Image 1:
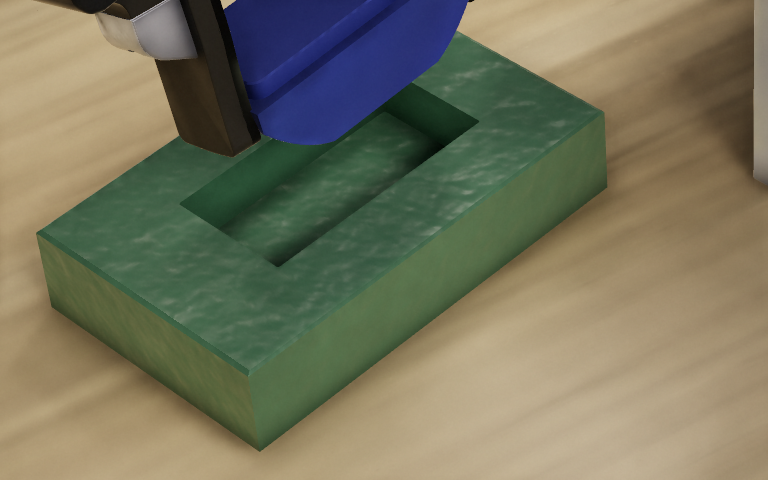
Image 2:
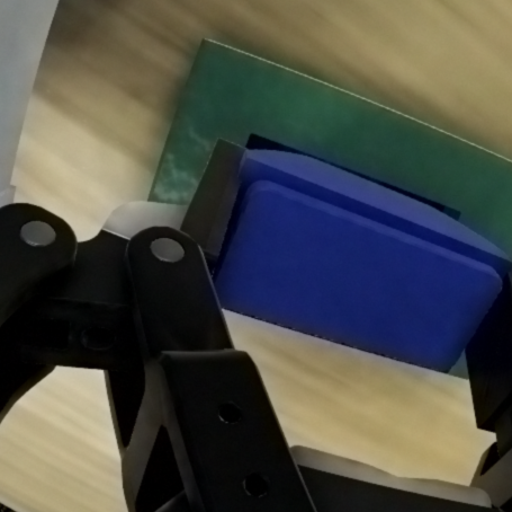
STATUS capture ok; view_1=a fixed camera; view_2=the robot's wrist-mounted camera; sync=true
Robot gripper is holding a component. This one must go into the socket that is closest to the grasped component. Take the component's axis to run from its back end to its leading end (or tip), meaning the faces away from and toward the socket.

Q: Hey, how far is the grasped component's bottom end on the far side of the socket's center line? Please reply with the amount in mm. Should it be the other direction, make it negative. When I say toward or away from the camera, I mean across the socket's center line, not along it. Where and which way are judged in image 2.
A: -4
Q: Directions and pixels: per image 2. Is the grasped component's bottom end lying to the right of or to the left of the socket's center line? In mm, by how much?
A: 0 mm
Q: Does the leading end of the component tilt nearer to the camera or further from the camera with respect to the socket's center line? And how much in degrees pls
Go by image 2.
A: Nearer, 8.1°
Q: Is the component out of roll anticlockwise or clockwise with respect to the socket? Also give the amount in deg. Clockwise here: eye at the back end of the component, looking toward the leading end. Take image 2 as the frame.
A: Clockwise, 2.8°
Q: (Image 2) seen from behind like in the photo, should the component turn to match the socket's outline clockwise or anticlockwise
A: anticlockwise
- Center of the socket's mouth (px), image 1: (330, 162)
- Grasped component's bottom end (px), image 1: (339, 74)
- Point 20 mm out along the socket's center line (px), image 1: (322, 94)
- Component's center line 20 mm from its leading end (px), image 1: (318, 5)
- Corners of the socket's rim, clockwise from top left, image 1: (178, 203), (379, 63), (480, 121), (277, 267)
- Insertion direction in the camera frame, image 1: [0.08, 0.74, 0.67]
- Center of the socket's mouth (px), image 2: (338, 227)
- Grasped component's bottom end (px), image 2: (343, 241)
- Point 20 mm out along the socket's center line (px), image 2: (347, 249)
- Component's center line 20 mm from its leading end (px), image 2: (360, 281)
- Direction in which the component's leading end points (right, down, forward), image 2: [-0.24, -0.43, 0.87]
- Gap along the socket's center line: 26 mm
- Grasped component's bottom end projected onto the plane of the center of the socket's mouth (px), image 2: (333, 213)
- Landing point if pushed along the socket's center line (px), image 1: (349, 161)
